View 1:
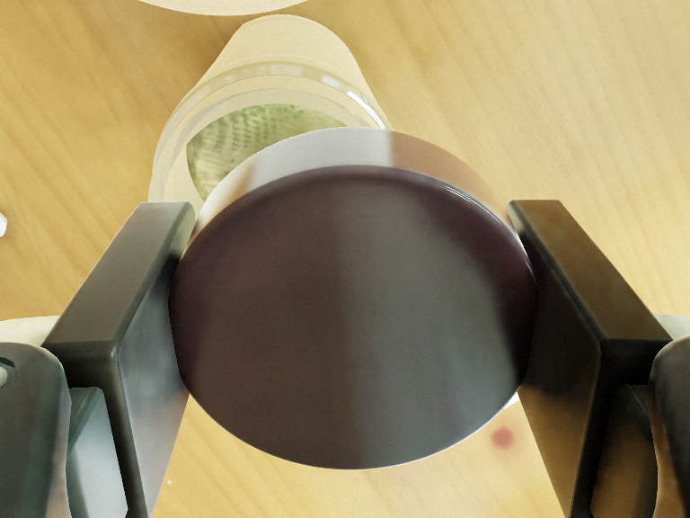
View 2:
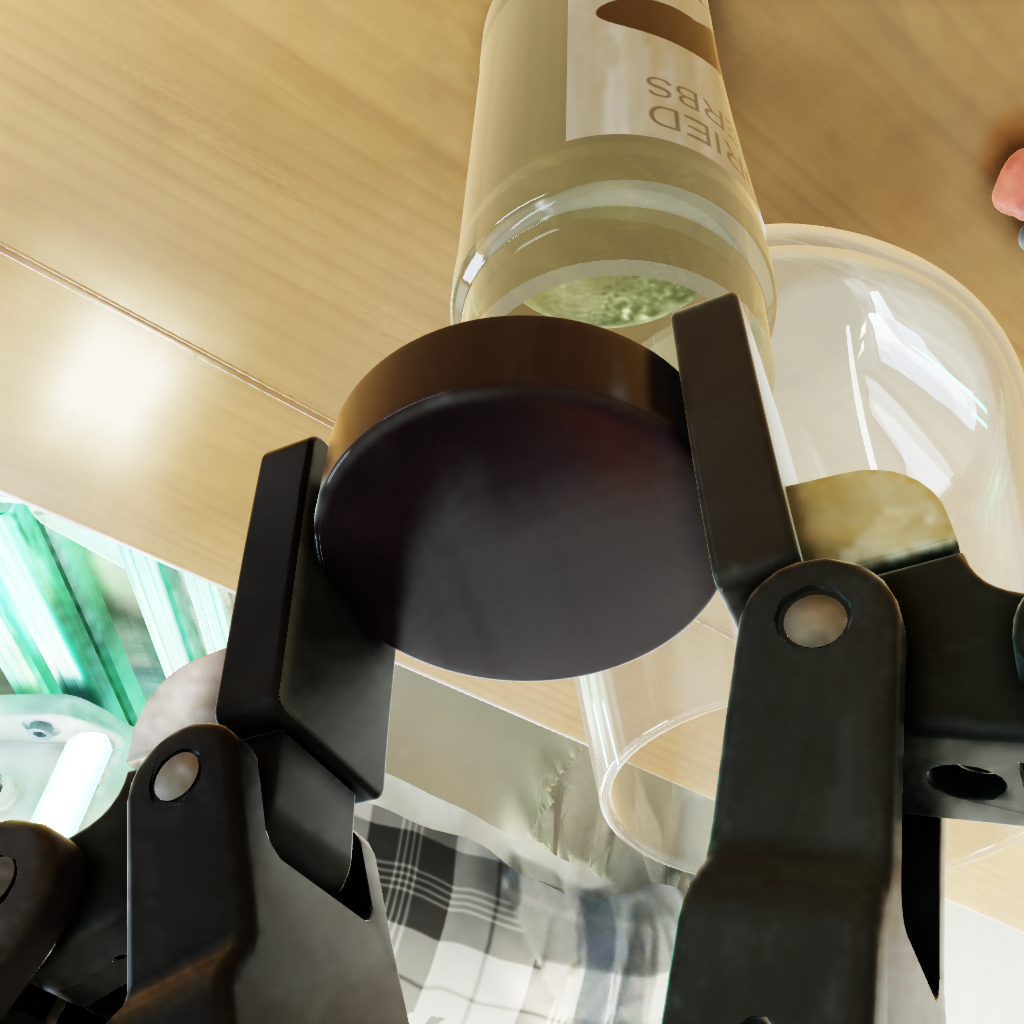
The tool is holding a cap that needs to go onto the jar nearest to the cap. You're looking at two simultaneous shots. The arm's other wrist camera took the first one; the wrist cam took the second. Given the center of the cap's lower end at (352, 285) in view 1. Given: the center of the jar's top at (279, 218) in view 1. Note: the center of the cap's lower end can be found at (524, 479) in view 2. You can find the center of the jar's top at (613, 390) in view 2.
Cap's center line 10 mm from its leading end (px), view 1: (354, 331)
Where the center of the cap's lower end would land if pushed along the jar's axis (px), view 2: (528, 389)
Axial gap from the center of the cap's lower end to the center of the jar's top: 14.8 mm
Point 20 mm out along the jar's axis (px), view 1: (277, 280)
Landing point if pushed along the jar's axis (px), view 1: (344, 240)

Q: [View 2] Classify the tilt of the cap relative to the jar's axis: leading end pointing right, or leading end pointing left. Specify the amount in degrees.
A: 1 deg left

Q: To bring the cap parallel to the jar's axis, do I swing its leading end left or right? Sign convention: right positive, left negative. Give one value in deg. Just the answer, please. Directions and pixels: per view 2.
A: +1

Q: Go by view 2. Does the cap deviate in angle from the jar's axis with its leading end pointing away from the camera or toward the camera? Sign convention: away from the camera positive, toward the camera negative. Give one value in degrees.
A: +6

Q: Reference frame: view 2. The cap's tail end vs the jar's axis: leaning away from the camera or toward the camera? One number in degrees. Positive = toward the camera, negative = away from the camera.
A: +6
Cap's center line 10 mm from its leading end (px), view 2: (523, 542)
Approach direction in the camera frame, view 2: [0.04, -0.76, 0.64]
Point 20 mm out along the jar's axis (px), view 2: (617, 516)

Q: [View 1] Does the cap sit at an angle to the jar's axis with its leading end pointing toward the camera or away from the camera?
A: Toward

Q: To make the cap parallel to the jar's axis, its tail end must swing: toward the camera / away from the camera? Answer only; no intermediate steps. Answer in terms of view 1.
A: Toward
